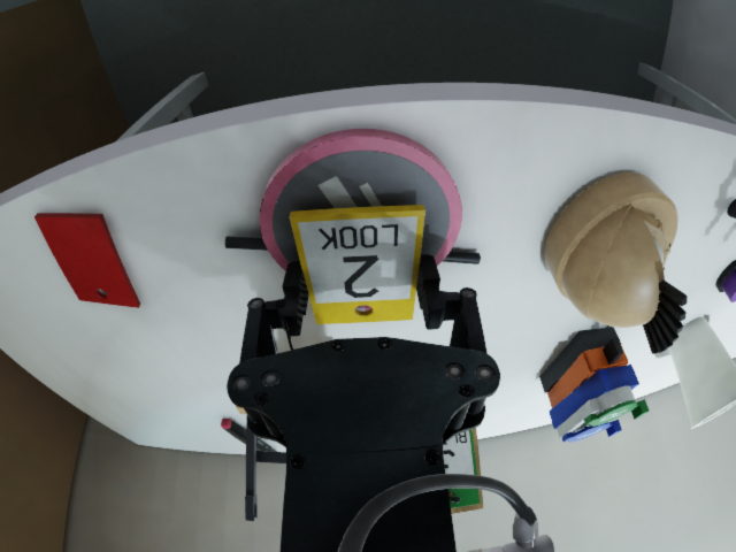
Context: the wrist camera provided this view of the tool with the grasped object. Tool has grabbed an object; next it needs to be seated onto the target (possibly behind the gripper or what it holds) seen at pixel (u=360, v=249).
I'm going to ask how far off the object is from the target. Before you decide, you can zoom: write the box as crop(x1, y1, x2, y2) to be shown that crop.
crop(200, 50, 560, 410)
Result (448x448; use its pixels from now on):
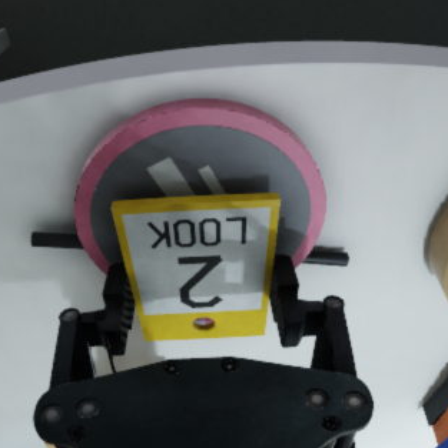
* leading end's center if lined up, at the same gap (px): (200, 263)
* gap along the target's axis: 8 mm
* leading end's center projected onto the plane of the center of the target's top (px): (199, 259)
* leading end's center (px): (200, 275)
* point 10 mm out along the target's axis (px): (200, 267)
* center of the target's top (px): (199, 248)
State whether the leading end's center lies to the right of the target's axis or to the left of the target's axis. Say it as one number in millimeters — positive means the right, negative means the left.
0
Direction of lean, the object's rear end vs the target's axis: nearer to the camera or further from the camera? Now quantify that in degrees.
1° further
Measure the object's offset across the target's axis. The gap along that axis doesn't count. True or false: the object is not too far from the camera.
False
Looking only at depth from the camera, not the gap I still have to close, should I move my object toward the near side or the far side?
Toward the near side.
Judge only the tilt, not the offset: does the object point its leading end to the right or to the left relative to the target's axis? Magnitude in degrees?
1° right
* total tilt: 2°
